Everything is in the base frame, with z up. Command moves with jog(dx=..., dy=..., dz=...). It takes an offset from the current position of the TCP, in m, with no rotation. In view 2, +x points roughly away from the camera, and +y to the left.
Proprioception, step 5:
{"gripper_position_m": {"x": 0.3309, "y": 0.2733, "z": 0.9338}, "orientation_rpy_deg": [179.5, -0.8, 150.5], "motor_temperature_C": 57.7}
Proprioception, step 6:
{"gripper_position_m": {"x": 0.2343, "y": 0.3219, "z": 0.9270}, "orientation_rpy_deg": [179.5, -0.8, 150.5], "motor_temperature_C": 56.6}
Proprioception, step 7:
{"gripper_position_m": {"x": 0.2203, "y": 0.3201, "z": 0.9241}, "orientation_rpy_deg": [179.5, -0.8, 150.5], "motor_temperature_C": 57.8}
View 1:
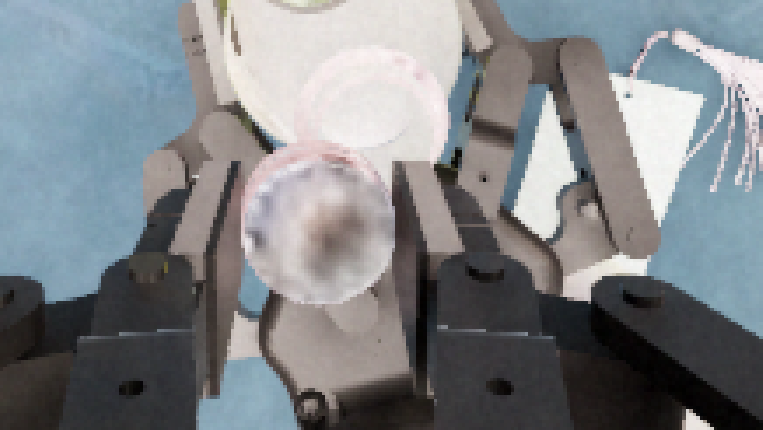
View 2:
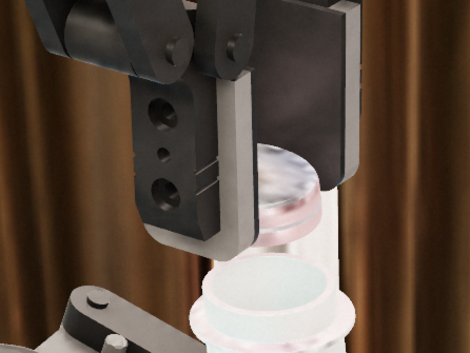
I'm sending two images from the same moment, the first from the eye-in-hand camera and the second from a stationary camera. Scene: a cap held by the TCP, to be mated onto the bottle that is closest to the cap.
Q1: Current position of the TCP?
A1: {"x": 0.2203, "y": 0.3201, "z": 0.9241}
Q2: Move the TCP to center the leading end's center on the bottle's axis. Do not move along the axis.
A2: jog(dx=-0.0163, dy=-0.0052, dz=0.0000)
